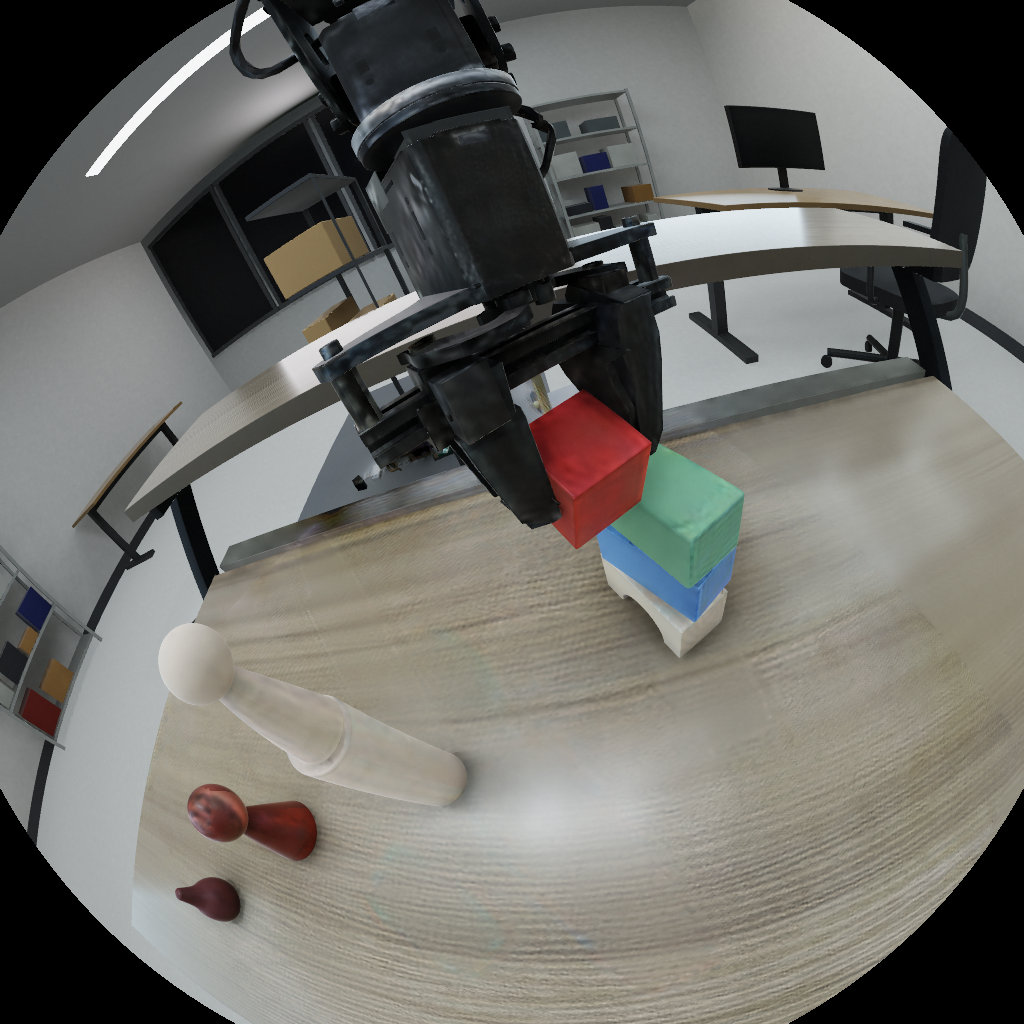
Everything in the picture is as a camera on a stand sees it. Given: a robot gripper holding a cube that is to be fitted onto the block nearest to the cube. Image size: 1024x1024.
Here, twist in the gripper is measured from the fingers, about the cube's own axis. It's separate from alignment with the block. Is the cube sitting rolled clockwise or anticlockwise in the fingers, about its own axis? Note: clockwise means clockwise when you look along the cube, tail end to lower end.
anticlockwise
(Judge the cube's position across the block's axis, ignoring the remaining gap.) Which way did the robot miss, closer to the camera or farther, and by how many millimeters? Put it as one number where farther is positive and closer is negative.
-9.9 mm
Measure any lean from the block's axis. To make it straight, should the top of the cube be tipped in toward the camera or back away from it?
It should be tipped 13 degrees back away from the camera.
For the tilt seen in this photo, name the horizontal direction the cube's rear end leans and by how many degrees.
Right, 10°
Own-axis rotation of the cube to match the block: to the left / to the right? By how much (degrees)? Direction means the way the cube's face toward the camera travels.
left, 2°
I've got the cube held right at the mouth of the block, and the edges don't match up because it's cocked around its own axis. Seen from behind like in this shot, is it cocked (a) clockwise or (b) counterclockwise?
b
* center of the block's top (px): (658,475)
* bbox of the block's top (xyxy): [579, 426, 746, 542]
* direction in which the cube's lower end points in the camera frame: [0.16, 0.52, 0.84]
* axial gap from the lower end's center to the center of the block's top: 6.2 mm
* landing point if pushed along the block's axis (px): (586,508)
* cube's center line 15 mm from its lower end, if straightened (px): (573,462)
